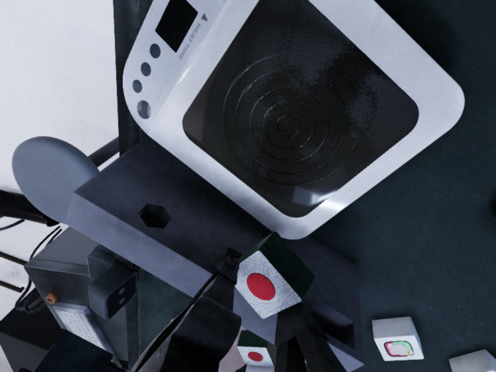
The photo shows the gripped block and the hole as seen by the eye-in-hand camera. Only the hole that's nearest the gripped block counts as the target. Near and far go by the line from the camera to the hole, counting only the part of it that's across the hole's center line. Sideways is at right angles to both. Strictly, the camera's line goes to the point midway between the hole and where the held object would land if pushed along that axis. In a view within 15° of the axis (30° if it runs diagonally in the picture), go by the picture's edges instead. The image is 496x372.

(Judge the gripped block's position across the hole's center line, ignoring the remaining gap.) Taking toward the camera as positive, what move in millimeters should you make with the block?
-17 mm
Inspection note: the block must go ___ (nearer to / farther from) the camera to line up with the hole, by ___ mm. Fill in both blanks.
Farther from, 17 mm
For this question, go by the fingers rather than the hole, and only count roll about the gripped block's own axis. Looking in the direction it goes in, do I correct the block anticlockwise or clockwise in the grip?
anticlockwise
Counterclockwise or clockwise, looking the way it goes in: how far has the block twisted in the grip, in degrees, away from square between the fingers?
clockwise, 20 degrees
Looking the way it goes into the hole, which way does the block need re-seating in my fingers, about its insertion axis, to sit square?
Counterclockwise
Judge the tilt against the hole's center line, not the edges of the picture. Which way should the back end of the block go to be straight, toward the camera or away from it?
Away from the camera, by 3°.
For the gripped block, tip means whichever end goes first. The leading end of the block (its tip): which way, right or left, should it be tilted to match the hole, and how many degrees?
Right, 9°
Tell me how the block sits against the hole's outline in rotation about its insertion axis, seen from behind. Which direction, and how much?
Clockwise, 17 degrees
